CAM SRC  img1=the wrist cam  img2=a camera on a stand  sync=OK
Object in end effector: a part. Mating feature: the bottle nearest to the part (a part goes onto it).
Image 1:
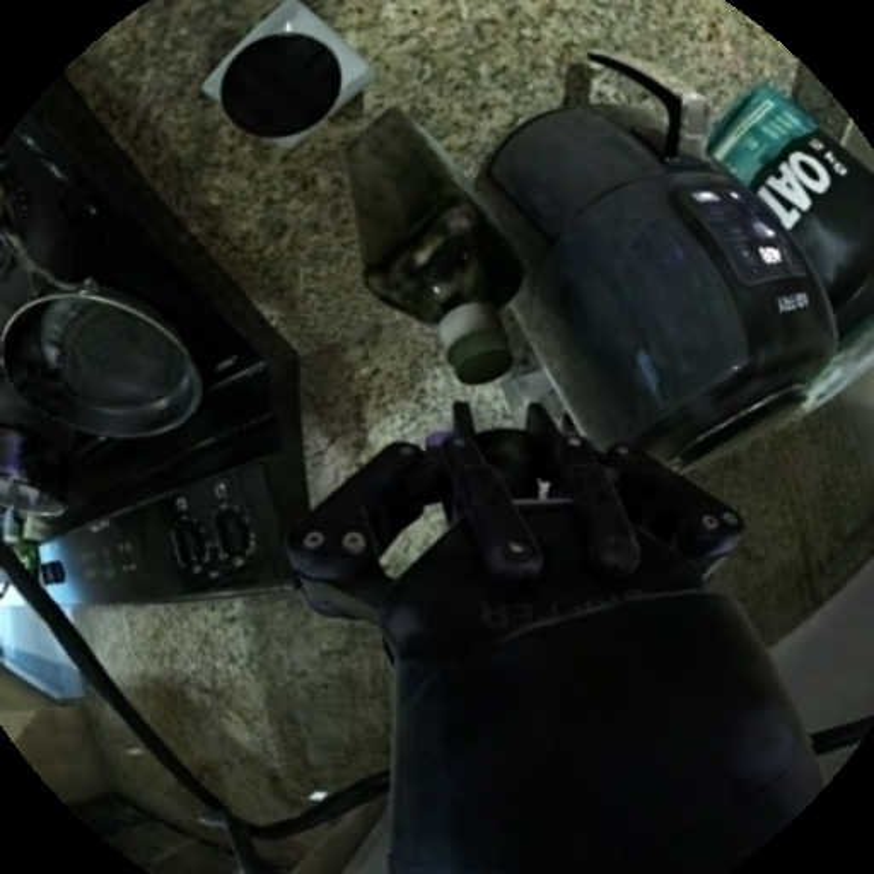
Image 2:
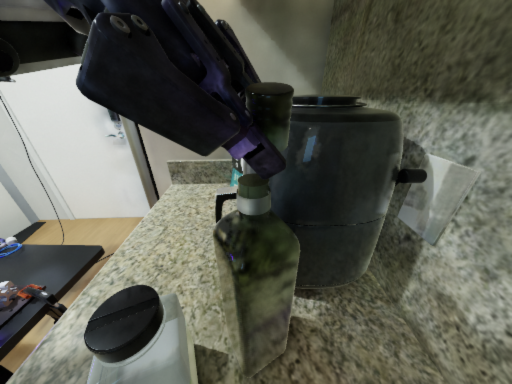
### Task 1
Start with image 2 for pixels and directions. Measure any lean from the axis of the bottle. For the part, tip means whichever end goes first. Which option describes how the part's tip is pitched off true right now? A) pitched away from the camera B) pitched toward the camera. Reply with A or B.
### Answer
A
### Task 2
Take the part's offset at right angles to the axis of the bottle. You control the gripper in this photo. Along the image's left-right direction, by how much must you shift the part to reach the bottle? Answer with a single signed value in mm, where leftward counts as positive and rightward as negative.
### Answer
+11 mm
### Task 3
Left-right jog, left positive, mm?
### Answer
11 mm
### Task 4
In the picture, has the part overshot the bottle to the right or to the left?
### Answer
It has overshot to the right.
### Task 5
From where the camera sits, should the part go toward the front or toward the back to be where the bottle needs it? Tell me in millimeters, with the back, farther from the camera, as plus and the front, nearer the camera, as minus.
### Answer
+2 mm
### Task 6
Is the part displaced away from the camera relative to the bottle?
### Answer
No
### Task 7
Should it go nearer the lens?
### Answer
No
